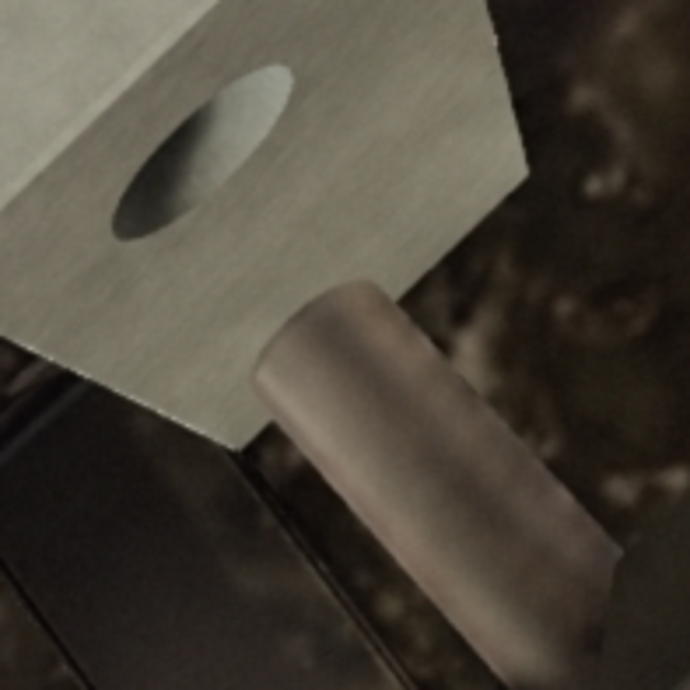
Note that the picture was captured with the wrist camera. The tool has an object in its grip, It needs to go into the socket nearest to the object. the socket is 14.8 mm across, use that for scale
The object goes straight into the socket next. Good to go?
No. Swing the object's back end 6 degrees farther from the camera, pivoting on its leading end. Shift the object 3 mm right and 3 mm closer to the camera. Then guide it straight in.
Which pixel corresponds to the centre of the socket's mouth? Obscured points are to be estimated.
[203, 154]
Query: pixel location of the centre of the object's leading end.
[306, 329]
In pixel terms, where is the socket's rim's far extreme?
[226, 179]
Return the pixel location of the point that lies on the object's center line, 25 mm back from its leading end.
[579, 633]
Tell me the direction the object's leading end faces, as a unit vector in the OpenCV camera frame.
[-0.64, -0.71, 0.30]
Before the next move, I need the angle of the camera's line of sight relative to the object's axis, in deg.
72 degrees
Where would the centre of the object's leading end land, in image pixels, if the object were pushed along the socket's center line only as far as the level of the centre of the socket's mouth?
[179, 195]
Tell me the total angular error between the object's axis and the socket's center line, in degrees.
6 degrees
